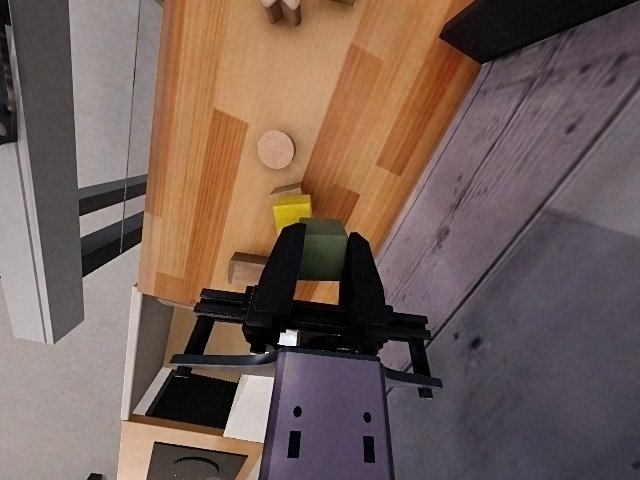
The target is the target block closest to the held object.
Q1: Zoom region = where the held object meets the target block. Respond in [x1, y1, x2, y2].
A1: [250, 170, 380, 300]
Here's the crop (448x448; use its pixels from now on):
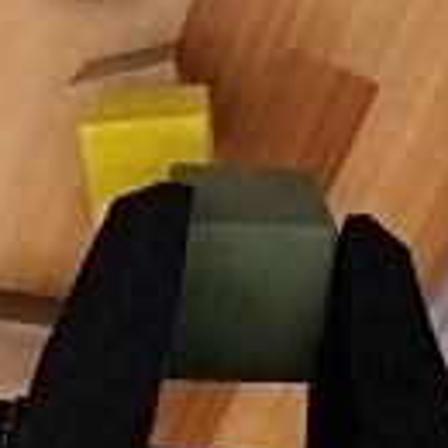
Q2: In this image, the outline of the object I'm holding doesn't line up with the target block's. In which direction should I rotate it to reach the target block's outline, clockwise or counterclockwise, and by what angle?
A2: Counterclockwise, 8°.
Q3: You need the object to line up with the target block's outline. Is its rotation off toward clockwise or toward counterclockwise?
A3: It's off toward clockwise.
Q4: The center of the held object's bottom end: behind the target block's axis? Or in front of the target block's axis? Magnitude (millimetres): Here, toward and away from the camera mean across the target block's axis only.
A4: 2 mm in front
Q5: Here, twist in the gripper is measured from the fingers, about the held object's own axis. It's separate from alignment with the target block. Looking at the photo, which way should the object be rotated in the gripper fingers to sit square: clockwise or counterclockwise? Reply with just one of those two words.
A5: clockwise
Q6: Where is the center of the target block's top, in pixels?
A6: (150, 181)
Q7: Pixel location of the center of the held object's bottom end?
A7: (238, 235)
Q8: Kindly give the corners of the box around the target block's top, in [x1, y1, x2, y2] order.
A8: [77, 114, 219, 244]
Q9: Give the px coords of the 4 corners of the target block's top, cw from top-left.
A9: (77, 125), (207, 114), (219, 233), (97, 244)
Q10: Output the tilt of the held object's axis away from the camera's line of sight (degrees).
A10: 24
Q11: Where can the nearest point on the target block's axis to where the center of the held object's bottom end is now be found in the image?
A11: (138, 239)
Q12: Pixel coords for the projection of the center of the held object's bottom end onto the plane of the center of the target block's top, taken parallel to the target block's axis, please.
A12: (234, 178)
